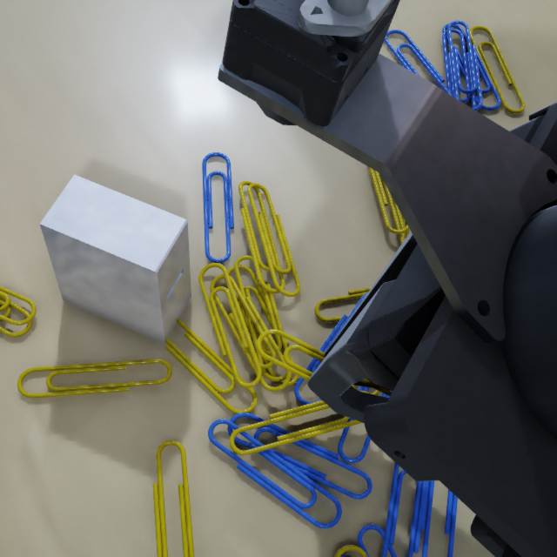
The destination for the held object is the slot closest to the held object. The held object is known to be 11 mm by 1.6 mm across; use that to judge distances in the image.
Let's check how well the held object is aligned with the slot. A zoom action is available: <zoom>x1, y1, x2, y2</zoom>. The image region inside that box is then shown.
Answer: <zoom>80, 200, 330, 450</zoom>
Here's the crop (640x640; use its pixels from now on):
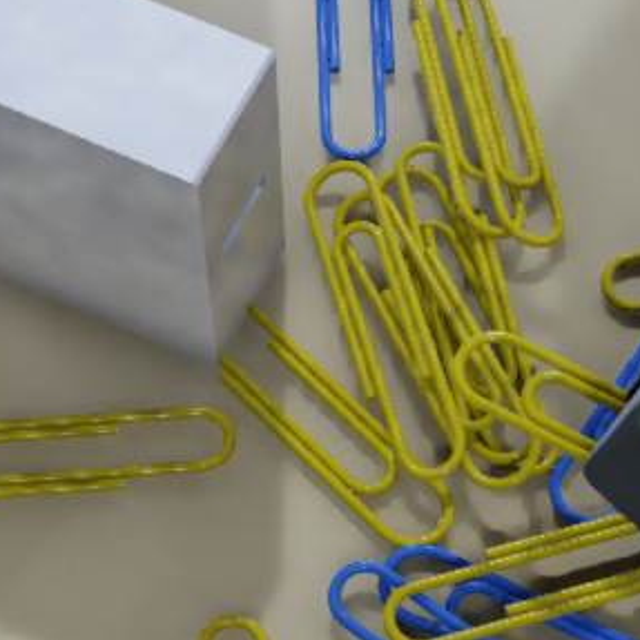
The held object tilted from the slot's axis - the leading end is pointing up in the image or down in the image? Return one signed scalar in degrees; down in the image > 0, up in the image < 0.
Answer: -4
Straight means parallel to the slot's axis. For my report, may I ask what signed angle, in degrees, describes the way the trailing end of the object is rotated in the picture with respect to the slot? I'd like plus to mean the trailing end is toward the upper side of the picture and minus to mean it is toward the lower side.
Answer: -4°
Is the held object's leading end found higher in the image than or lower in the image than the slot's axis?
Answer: Lower
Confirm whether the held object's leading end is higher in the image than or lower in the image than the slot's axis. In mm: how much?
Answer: 5.6 mm lower
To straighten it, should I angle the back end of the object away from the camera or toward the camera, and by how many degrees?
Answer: Away from the camera, 3 degrees
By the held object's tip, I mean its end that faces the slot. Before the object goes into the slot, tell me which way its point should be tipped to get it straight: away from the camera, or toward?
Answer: Toward
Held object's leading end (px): (457, 351)
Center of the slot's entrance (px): (244, 214)
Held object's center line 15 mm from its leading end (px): (564, 405)
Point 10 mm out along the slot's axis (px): (316, 244)
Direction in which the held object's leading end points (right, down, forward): [-0.88, -0.43, 0.21]
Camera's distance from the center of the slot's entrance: 29.4 cm
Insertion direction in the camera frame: [-0.92, -0.37, 0.16]
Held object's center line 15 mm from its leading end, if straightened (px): (568, 398)
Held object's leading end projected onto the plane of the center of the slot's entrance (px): (230, 256)
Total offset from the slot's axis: 5.8 mm
